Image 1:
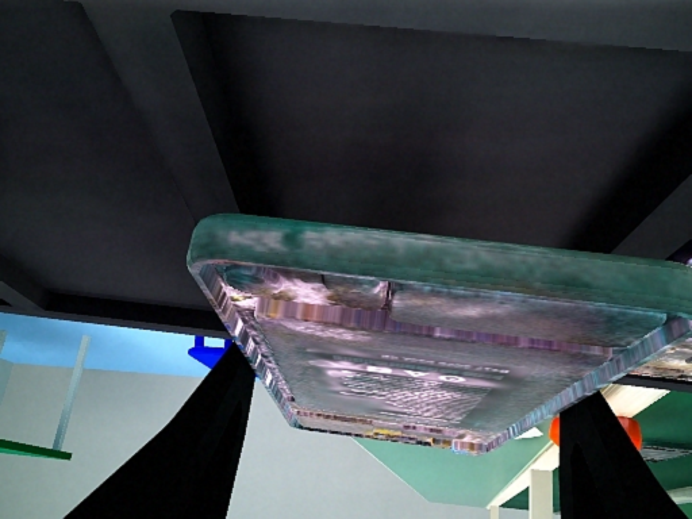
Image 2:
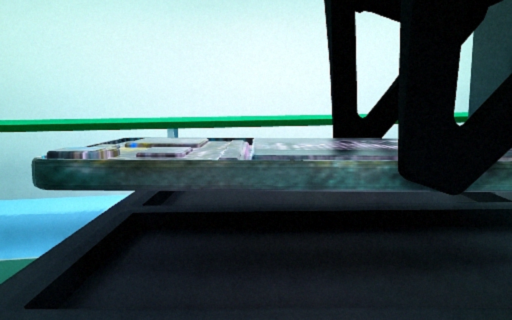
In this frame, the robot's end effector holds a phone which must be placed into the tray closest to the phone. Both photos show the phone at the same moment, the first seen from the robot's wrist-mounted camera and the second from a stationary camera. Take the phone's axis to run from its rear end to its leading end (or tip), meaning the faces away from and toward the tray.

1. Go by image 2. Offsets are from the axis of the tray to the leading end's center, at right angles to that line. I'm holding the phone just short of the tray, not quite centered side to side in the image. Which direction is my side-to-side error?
Leftward.
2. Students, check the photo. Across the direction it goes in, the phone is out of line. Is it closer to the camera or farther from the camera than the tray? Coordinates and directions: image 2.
Closer
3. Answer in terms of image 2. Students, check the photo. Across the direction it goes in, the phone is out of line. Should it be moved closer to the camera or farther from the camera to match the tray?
Farther
